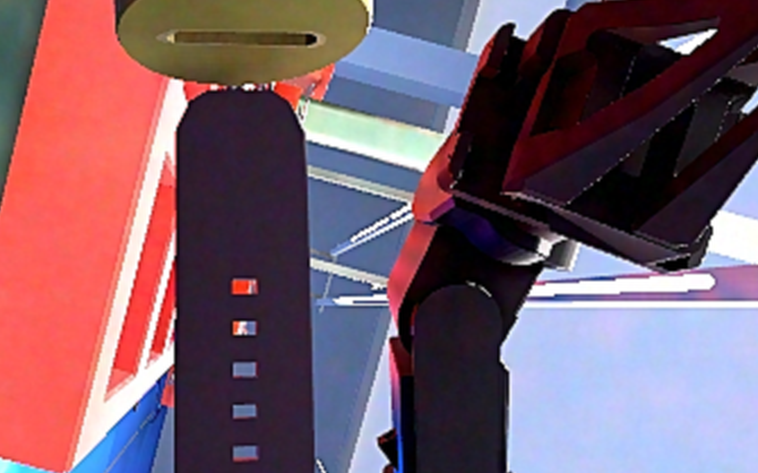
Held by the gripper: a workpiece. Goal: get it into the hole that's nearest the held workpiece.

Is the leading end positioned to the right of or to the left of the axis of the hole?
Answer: Left
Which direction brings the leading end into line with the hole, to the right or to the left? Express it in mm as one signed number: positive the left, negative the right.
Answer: -1
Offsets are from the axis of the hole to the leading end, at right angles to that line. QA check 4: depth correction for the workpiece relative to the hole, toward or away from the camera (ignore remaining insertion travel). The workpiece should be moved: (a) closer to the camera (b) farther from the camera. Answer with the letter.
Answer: a
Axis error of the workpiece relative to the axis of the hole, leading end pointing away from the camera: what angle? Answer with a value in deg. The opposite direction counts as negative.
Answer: 2
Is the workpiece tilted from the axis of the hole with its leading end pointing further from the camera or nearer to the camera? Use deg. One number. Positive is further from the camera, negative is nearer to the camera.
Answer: 2
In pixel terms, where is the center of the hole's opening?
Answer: (243, 37)
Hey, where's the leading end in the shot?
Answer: (239, 91)
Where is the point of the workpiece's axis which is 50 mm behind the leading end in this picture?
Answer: (250, 415)
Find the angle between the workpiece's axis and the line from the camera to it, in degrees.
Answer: 68 degrees
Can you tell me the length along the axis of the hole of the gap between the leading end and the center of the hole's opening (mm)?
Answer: 6 mm
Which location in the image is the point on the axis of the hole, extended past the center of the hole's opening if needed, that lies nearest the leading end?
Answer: (244, 76)
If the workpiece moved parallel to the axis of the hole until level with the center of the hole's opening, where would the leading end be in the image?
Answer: (238, 54)
